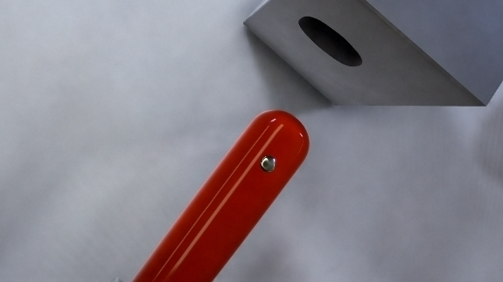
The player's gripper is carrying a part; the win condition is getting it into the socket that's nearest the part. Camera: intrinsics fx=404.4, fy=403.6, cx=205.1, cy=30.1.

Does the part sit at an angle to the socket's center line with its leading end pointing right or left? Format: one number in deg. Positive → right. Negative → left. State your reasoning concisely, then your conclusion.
Leading end at x=295, y=117
50 mm back along its center line: x=189, y=255
If it were straight, that would be at x=188, y=254
The difference has a component of 1.7 px right
At about 3.73 px/mm, that's 1.7 / 3.73 = 0.5 mm
Its back end leans asin(0.5 / 50) = 1° that way, so its leading end points left
Answer: -1
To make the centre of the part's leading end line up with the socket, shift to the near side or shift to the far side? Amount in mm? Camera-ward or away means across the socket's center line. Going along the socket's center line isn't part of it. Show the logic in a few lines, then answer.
Leading end at x=295, y=117, socket at x=329, y=41
Gap along the axis ≈ 28.7 mm
Pushed straight in, it lands at x=348, y=49
Its miss has a component of 4.6 px to the near side
Scale that way ≈ 1.19 px/mm
Offset = 4.6 / 1.19 = 3.9 mm
Answer: Far side, 3.9 mm
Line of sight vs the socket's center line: 67 degrees
